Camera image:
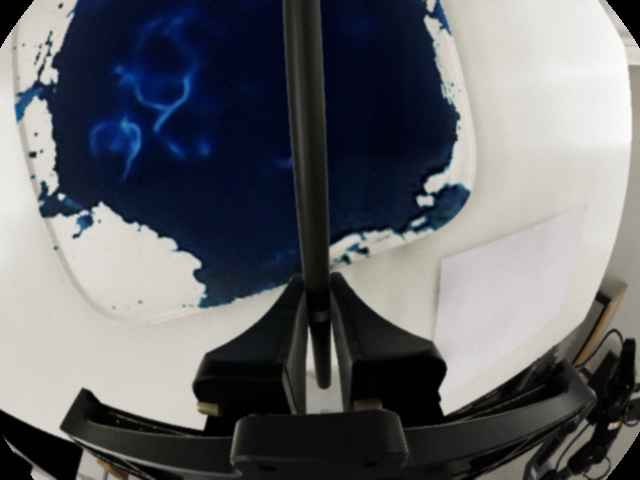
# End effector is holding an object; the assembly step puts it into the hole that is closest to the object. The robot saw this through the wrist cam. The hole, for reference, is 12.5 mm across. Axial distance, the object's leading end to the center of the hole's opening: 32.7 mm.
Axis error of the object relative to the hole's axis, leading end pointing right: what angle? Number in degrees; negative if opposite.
1

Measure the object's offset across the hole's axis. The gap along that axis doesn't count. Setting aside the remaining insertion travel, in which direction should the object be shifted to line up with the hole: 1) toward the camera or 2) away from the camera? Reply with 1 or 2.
1

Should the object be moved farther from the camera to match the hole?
No

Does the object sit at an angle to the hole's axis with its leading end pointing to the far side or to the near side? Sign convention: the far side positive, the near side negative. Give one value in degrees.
1
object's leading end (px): (324, 386)
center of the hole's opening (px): (326, 416)
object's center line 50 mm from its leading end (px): (320, 323)
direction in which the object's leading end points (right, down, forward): [0.05, 0.92, 0.39]
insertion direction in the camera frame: [0.04, 0.93, 0.38]
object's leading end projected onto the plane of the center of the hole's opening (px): (325, 413)
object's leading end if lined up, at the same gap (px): (325, 390)
